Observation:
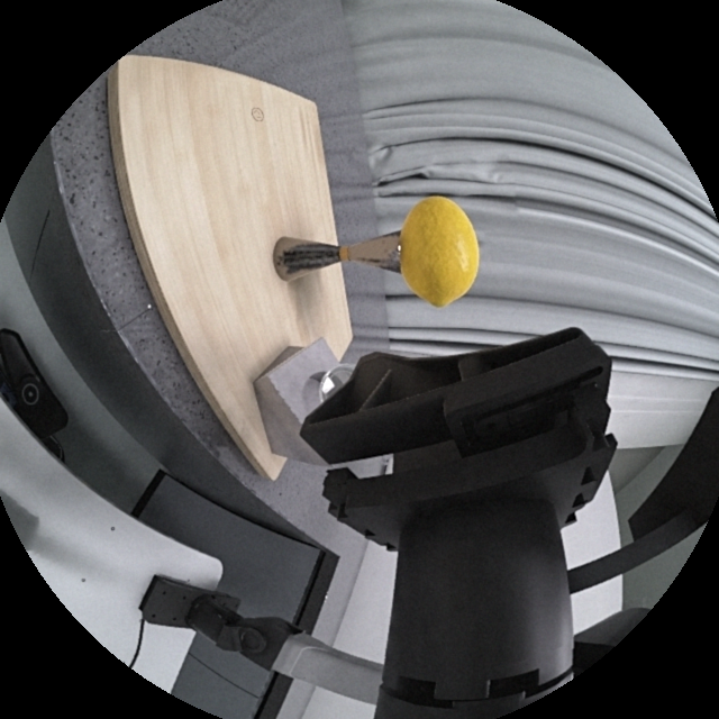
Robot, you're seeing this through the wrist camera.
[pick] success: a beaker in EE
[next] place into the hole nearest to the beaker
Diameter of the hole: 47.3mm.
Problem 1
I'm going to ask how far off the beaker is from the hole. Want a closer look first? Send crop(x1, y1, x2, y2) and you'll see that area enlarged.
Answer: crop(270, 340, 390, 460)
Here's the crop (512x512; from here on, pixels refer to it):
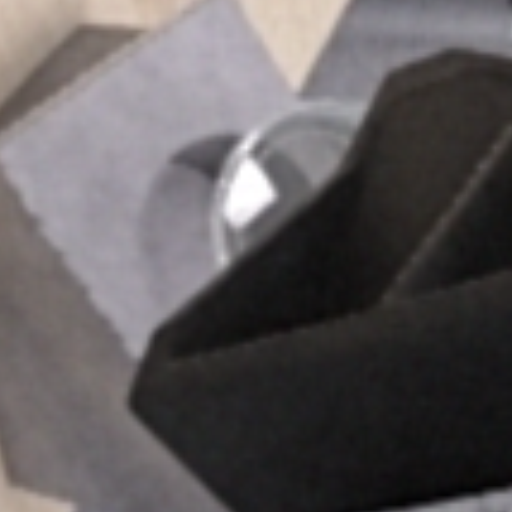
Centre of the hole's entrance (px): (243, 251)
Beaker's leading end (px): (307, 216)
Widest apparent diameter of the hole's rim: 241 px
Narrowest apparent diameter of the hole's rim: 193 px
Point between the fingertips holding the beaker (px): (503, 191)
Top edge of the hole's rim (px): (213, 133)
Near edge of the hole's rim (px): (142, 277)
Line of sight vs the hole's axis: 36 deg
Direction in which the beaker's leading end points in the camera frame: [-0.61, -0.04, 0.79]
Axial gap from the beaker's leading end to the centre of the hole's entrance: 24 mm
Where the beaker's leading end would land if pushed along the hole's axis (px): (233, 236)
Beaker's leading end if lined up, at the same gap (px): (318, 232)
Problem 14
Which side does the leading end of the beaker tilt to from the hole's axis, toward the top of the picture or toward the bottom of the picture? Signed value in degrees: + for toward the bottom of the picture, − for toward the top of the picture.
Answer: -16
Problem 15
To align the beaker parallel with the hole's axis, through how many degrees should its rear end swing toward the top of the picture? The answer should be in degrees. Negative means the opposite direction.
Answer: 16
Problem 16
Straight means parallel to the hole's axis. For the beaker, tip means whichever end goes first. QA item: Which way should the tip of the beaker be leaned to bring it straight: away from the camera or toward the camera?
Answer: The tip should be leaned 7° toward the camera.
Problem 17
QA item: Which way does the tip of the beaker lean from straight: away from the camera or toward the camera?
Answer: The tip leans 7° away from the camera.
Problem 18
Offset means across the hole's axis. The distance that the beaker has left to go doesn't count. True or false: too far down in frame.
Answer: False
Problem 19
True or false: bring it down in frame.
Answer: True
